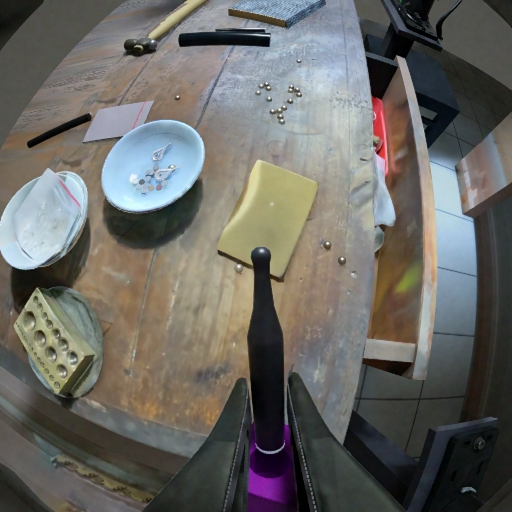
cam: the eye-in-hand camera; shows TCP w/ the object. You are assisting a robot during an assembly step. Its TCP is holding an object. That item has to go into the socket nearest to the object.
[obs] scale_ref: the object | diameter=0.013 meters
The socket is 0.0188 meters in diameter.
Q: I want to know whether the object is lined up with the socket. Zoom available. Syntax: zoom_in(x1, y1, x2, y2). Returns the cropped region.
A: zoom_in(210, 360, 360, 510)
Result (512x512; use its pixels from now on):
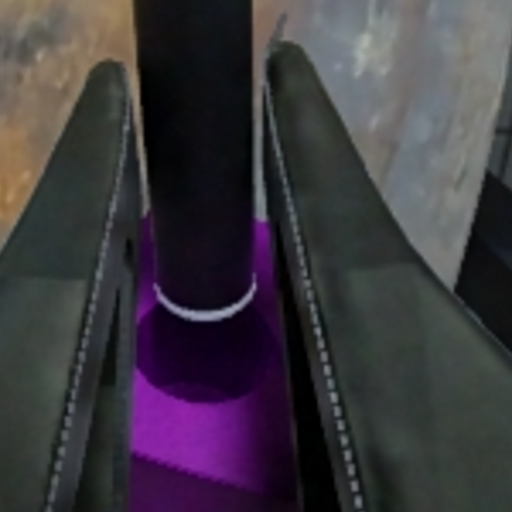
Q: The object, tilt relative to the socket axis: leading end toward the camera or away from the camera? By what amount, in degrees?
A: Toward, 5°
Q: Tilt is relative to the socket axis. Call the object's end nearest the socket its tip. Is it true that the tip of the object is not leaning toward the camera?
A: No
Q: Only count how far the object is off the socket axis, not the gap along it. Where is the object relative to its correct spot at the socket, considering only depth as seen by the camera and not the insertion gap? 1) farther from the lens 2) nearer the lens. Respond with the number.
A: 1
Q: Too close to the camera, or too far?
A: Too far.
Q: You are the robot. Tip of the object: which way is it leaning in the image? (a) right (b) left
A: a
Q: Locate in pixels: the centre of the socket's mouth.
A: [204, 346]
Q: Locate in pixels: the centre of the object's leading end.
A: [206, 293]
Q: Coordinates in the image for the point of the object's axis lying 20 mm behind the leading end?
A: [201, 191]
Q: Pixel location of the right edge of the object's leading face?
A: [252, 295]
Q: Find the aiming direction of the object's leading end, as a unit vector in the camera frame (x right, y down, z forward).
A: [0.06, 0.99, 0.14]
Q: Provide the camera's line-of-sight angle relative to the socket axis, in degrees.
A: 32°
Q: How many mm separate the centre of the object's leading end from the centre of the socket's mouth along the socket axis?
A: 4.7 mm
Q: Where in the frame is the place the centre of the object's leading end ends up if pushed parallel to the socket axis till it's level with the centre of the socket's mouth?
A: [203, 312]
